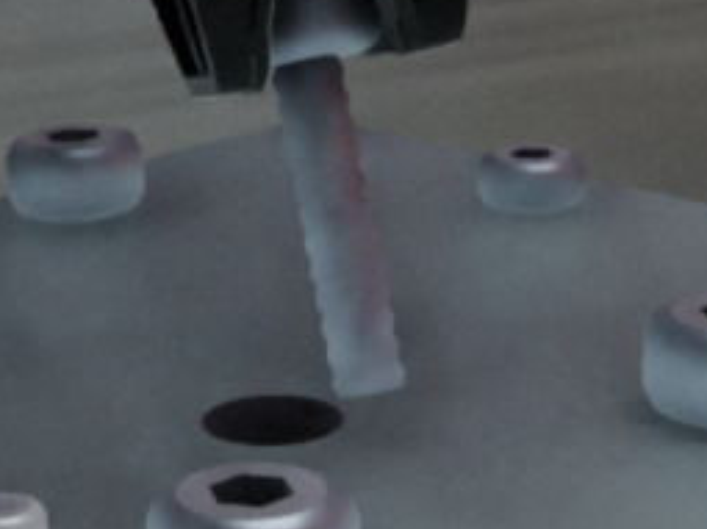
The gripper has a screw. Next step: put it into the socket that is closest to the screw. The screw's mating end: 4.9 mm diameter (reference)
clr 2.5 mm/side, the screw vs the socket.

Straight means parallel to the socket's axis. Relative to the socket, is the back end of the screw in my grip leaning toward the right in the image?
No
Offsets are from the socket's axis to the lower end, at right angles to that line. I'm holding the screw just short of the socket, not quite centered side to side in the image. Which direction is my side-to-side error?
Rightward.
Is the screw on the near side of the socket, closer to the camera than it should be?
Yes
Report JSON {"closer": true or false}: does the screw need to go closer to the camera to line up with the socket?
{"closer": false}
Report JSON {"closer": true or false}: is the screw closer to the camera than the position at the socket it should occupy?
{"closer": true}
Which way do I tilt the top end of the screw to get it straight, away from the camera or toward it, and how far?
Toward the camera, 17 degrees
